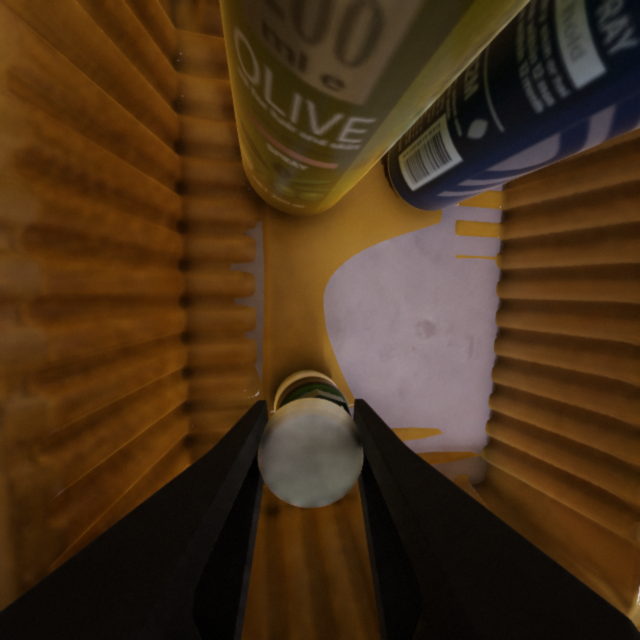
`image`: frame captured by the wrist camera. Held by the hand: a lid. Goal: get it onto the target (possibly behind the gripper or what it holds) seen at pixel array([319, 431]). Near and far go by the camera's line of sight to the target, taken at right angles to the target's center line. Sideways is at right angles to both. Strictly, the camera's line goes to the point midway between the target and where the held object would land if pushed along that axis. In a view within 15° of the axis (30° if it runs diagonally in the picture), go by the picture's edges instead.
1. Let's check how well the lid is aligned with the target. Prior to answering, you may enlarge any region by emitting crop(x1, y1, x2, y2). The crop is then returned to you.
crop(210, 370, 390, 550)
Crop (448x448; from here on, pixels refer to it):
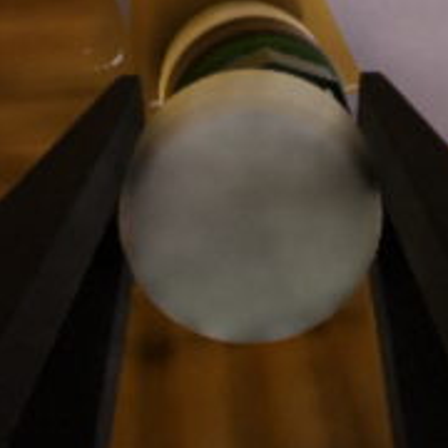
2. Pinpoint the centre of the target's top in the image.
[273, 153]
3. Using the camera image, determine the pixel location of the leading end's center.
[251, 185]
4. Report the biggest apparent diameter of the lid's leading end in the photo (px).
245
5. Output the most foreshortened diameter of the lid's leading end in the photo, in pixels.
228
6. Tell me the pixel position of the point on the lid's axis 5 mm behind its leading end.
[251, 207]
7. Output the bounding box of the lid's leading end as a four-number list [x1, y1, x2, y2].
[128, 68, 373, 297]
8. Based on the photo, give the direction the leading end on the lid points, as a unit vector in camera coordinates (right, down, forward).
[-0.02, -0.14, 0.99]
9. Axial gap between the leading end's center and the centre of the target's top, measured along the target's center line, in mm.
7.9 mm
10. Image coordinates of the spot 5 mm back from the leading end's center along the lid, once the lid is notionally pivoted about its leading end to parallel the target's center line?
[258, 205]
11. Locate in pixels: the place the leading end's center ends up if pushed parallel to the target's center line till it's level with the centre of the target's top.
[241, 157]
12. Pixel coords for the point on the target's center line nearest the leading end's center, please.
[285, 180]
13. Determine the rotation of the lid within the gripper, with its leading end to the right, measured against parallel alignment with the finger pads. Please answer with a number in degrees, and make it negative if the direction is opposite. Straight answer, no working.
0
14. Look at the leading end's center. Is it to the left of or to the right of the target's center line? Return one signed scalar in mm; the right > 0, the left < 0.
-4.4
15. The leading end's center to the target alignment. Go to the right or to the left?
Right
